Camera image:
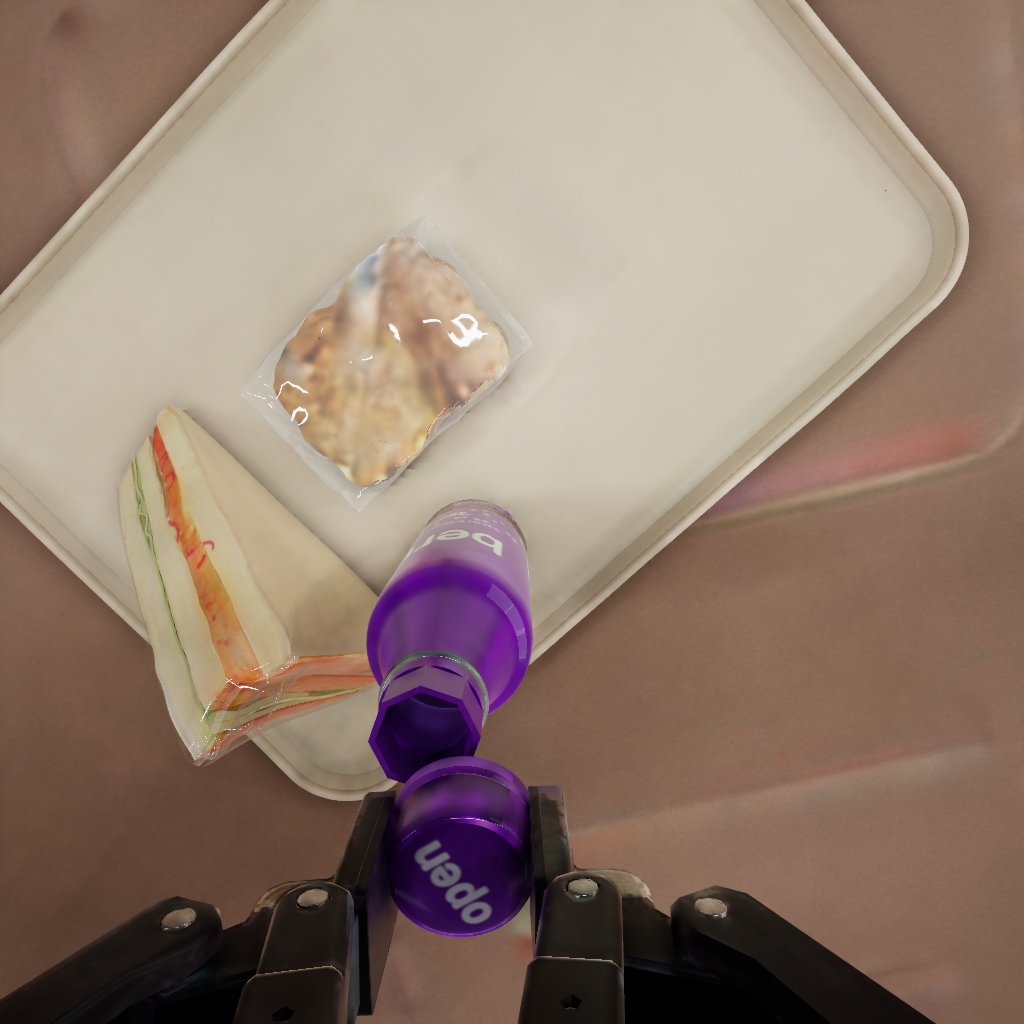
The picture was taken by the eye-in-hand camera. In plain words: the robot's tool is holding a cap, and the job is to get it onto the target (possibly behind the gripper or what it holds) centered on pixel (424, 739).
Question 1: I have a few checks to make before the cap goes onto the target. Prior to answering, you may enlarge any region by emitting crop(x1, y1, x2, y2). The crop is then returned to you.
crop(300, 560, 680, 940)
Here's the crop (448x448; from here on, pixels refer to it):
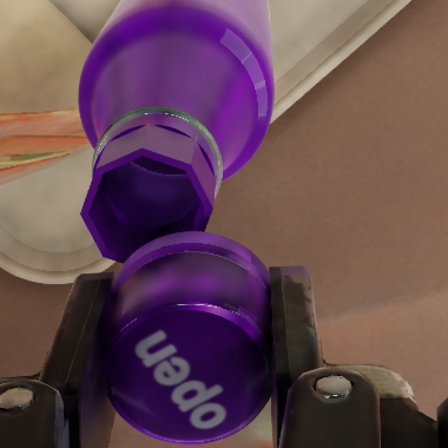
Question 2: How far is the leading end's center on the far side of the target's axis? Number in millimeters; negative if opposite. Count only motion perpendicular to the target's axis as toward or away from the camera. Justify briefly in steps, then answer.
Leading end at [194, 304], target at [146, 211]
Gap along the axis ≈ 8.2 mm
Pushed straight on, it lands at [197, 279]
Its miss has a component of 58.5 px away from the camera
Scale that way ≈ 5.09 px/mm
Offset = 58.5 / 5.09 = 11.5 mm
Answer: 11.5
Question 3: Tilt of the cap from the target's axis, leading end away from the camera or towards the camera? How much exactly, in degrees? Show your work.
If it were straight, the cap would be seen about 32° from end-on
It's seen about 37° from end-on
Its back end leans 37 - 32 = 5° away from the camera, so its leading end points towards the camera
Answer: 5 deg towards
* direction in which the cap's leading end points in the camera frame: [-0.01, -0.26, 0.96]
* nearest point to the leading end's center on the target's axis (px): [141, 233]
